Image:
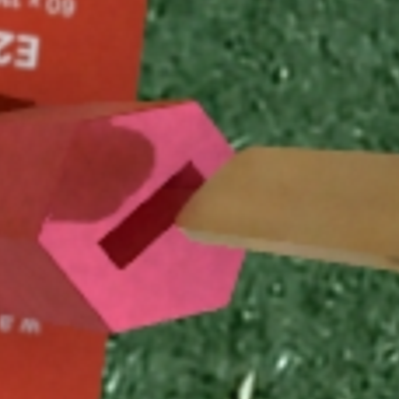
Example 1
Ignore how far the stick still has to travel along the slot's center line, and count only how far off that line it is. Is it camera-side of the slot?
No.
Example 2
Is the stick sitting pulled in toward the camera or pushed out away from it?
Pushed out away from the camera, 2 mm.
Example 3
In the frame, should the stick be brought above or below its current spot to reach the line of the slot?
Below
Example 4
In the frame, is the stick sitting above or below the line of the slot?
Above
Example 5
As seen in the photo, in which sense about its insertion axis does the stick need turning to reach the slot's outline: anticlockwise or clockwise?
clockwise
